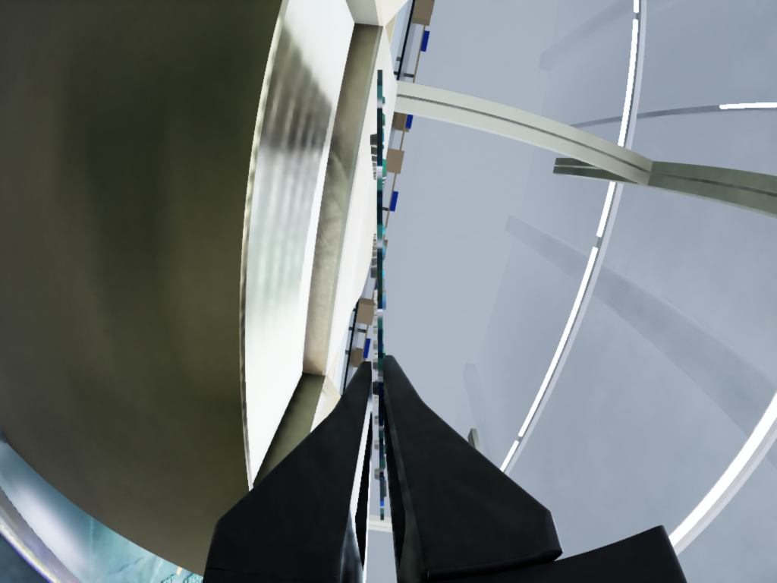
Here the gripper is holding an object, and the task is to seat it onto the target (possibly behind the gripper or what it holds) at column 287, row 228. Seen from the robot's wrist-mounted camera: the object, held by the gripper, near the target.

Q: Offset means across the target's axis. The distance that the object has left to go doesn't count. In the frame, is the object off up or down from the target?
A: down
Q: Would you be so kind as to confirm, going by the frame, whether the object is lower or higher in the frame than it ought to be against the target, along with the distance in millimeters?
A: Lower, 19 mm
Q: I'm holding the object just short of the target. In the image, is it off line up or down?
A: down
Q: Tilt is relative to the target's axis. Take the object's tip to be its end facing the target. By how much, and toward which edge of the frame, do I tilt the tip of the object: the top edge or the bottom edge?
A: 11° toward the top edge
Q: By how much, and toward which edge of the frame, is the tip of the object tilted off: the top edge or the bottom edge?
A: 11° toward the bottom edge
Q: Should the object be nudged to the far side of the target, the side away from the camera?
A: Yes
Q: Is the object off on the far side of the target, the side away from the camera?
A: No
